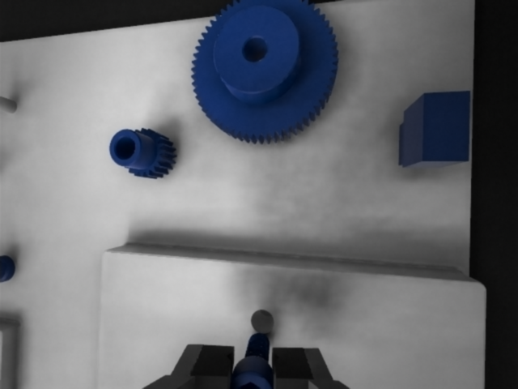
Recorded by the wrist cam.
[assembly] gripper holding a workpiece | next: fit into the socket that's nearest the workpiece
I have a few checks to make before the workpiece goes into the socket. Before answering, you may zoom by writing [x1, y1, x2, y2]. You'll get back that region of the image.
[190, 269, 310, 389]
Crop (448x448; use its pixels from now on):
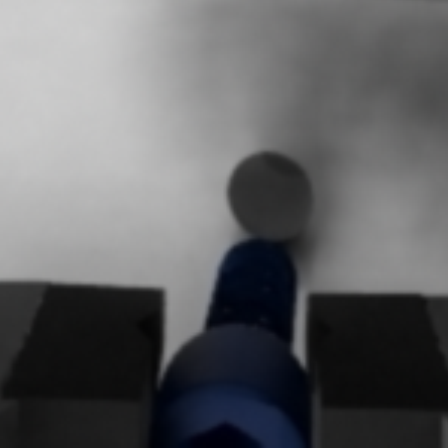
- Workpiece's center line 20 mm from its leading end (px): [237, 405]
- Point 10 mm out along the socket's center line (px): [251, 249]
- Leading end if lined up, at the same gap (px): [268, 203]
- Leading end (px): [257, 277]
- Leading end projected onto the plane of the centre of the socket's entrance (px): [260, 269]
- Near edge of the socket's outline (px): [284, 156]

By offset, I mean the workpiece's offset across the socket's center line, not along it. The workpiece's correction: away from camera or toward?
Toward the camera.

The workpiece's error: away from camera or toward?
Away from the camera.
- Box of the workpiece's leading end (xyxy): [217, 235, 298, 320]
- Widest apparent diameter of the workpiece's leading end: 85 px
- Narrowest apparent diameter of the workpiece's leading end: 78 px

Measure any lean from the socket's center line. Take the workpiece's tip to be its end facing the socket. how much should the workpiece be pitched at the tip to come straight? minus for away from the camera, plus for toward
+6°

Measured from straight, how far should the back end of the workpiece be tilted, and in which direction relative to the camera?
6°, away from the camera

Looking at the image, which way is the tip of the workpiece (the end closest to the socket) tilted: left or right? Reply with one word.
left

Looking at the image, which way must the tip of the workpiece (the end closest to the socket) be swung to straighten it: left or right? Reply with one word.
right
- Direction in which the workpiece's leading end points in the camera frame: [0.08, 0.09, 0.99]
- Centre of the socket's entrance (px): [270, 196]
